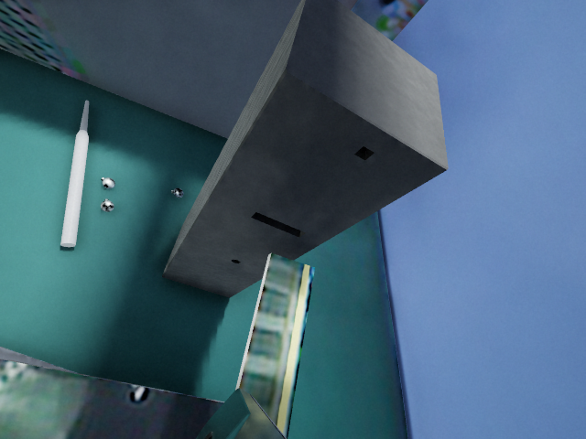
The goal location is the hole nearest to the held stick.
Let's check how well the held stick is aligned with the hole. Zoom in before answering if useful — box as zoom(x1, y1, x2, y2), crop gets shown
zoom(150, 109, 480, 439)
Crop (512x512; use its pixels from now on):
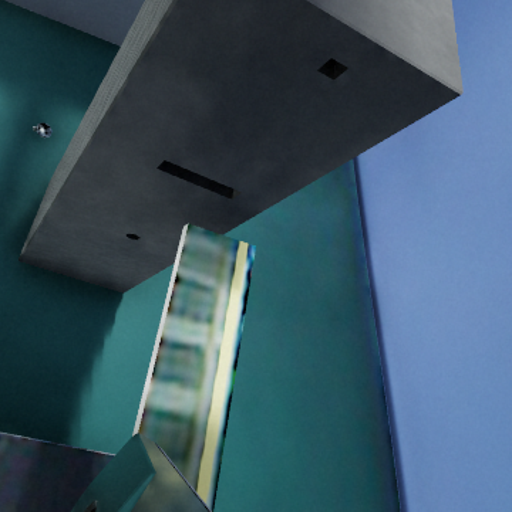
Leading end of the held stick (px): [220, 236]
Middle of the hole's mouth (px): [199, 180]
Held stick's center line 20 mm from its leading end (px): [202, 326]
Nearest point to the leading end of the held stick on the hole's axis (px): [192, 214]
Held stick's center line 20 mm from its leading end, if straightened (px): [204, 326]
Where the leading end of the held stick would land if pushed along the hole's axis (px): [226, 203]

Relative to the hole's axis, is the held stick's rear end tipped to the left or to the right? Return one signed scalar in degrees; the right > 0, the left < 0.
-1

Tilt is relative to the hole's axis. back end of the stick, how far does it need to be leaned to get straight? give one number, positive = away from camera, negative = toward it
-3°

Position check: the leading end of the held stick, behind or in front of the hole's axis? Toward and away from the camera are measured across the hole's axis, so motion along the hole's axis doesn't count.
Behind

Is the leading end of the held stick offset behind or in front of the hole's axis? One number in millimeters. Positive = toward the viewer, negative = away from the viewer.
-8
